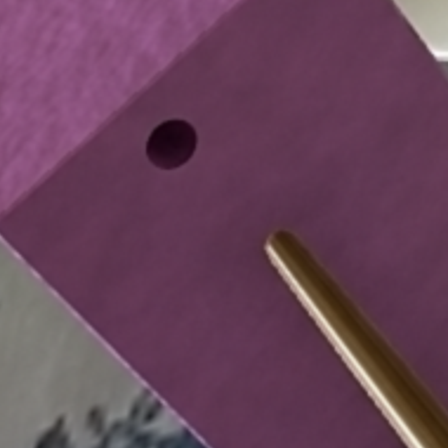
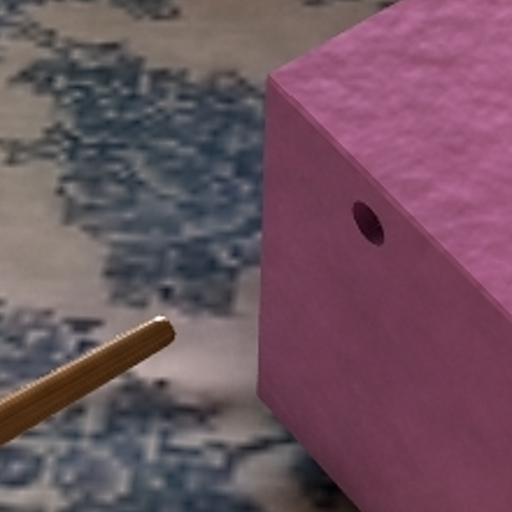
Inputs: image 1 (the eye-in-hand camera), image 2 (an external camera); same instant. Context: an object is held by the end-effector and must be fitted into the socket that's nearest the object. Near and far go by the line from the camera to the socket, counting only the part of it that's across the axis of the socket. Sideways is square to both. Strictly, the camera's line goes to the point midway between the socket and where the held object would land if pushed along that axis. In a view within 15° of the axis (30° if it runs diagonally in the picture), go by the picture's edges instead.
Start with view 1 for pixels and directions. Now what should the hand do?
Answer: Swing the object's back end 5.4° up in the image and 6.2° towards the camera, pivoting on its leading end. Move the object 0.0030 m away from the camera. Then slide it straight in.
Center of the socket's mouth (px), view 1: (171, 144)
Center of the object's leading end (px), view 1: (277, 239)
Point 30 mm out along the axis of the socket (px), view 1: (321, 289)
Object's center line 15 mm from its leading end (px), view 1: (358, 341)
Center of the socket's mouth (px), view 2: (368, 223)
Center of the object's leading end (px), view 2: (170, 326)
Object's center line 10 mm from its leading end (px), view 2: (80, 377)
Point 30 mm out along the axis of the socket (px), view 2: (125, 368)
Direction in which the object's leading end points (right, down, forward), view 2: [0.86, -0.48, 0.19]
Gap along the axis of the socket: 0.0248 m
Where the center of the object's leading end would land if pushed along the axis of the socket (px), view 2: (371, 206)
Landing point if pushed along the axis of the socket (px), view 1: (155, 122)
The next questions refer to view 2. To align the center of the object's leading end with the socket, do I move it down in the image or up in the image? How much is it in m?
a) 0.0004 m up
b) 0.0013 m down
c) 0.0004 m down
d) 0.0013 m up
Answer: b
